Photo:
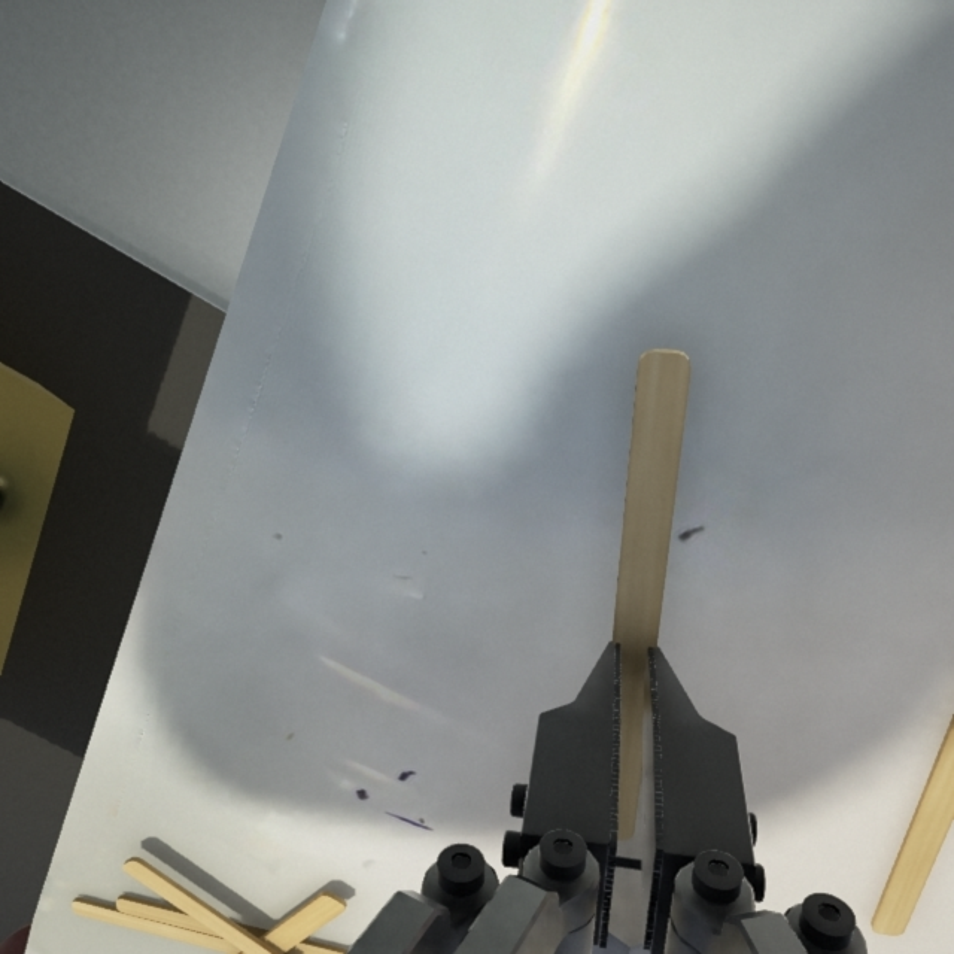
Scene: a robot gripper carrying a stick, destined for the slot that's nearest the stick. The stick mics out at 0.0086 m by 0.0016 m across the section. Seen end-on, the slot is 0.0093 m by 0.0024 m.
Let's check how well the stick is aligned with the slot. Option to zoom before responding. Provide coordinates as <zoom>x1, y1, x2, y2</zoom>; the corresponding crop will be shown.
<zoom>540, 720, 710, 890</zoom>
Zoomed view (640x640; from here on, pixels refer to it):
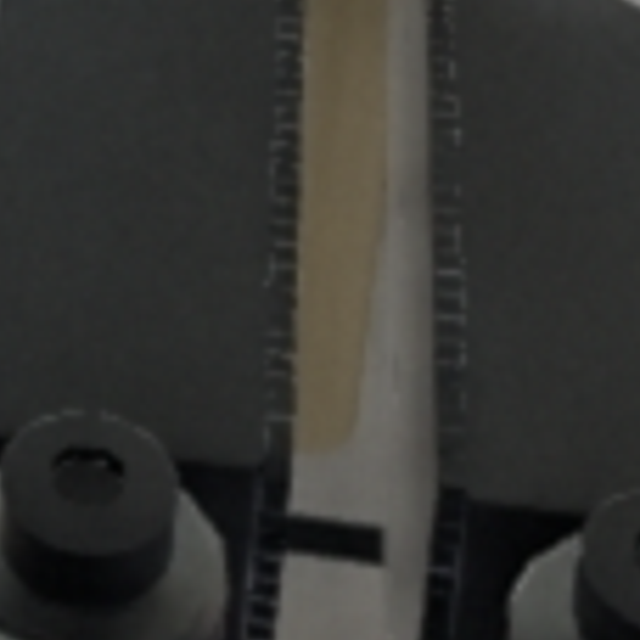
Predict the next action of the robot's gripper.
Swing the stick's rear end 5 deg to the near side, pivoting on its leading end. Shift the stick 5 mm right. Then slide it straight in.
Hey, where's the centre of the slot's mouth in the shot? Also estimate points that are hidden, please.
(350, 542)
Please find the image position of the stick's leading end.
(278, 438)
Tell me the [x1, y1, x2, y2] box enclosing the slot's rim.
[271, 513, 430, 571]
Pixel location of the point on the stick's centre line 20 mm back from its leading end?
(305, 186)
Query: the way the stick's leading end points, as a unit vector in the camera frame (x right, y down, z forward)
[-0.01, 0.89, 0.46]
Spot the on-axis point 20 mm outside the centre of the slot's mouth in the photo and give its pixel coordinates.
(382, 323)
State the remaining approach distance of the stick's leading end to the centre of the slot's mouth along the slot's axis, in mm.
8 mm
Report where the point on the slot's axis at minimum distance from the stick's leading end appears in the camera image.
(362, 460)
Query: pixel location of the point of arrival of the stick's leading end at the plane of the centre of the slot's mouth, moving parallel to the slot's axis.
(268, 519)
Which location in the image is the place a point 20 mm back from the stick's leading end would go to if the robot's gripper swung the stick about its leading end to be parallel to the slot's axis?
(306, 210)
